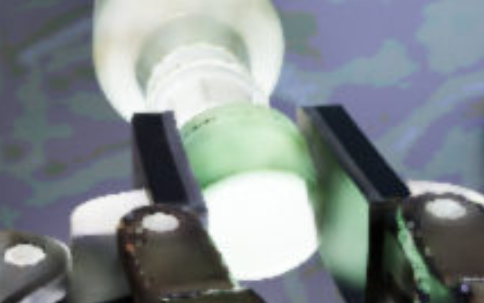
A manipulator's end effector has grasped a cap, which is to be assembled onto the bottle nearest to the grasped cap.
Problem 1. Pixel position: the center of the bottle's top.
[216, 153]

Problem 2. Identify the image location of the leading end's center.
[234, 158]

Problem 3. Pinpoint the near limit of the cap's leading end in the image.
[217, 104]

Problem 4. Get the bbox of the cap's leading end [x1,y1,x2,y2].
[165, 101, 303, 211]

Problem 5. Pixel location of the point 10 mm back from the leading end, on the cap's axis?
[244, 193]

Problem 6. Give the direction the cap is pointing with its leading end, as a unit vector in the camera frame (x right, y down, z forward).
[0.00, -0.50, 0.87]

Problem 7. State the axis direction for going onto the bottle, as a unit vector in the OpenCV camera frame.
[0.08, -0.27, 0.96]

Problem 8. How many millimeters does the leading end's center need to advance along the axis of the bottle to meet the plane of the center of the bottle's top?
3.9 mm

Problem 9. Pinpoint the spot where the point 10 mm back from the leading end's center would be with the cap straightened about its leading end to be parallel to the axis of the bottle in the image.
[241, 181]

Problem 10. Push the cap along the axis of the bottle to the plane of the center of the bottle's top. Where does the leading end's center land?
[231, 150]

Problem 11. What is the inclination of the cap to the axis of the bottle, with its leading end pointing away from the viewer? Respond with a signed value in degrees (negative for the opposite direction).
-15

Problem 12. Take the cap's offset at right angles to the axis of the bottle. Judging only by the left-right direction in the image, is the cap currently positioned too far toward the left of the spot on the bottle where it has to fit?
No

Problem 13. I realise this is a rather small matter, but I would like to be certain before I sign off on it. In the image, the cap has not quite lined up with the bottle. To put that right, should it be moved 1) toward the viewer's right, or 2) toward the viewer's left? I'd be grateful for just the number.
2
